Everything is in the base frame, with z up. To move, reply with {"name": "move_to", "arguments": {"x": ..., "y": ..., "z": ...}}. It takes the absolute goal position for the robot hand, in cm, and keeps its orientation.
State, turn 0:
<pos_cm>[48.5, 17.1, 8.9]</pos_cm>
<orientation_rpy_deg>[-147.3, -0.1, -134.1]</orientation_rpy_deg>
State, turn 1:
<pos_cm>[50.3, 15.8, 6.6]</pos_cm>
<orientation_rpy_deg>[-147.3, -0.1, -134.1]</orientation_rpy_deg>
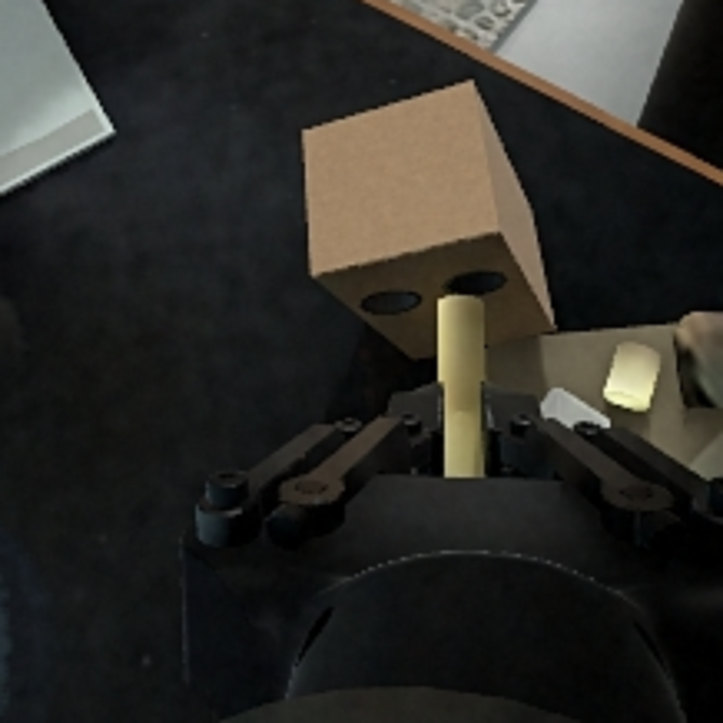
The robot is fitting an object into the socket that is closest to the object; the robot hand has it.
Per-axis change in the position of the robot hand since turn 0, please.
[1.8, -1.3, -2.3]
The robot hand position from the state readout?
[50.3, 15.8, 6.6]
